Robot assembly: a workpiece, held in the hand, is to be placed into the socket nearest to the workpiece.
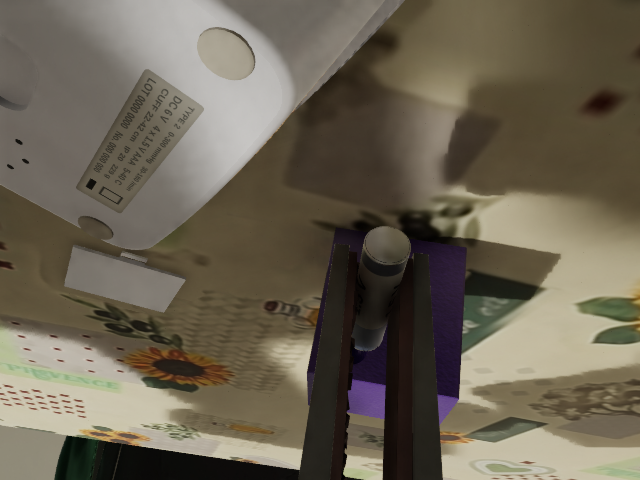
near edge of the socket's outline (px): (348, 364)
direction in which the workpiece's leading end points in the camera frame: [-0.05, 0.59, 0.81]

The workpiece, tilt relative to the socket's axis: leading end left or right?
left
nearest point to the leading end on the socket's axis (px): (356, 309)

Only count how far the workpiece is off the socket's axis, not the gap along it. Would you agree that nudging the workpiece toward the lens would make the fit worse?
Yes

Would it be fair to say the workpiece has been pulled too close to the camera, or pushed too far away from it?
pulled
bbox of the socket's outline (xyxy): [334, 333, 367, 364]

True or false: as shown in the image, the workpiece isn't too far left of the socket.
True

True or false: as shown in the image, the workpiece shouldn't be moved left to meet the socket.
False
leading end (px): (363, 336)

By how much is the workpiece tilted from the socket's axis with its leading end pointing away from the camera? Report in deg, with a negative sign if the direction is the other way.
-5

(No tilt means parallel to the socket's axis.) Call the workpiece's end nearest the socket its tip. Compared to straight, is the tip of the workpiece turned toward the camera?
Yes
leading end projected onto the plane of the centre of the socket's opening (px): (356, 372)
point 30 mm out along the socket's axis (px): (356, 310)
